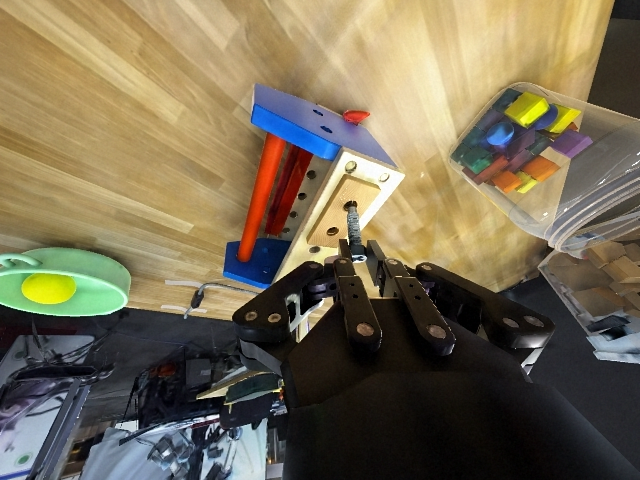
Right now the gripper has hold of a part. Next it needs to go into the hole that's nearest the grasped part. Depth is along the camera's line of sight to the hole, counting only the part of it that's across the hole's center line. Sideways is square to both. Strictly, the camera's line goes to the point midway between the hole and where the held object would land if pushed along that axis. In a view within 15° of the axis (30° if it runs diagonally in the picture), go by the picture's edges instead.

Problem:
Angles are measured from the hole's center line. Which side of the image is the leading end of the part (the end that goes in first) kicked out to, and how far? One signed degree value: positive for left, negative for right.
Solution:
-16°
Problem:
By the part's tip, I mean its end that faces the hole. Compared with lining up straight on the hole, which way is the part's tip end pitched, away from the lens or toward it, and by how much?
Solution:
Toward the lens, 9°
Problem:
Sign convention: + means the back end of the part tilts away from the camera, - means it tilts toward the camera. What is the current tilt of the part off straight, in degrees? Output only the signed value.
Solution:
+9
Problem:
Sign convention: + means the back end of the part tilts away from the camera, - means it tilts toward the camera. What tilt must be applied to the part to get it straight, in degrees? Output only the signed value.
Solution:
-9
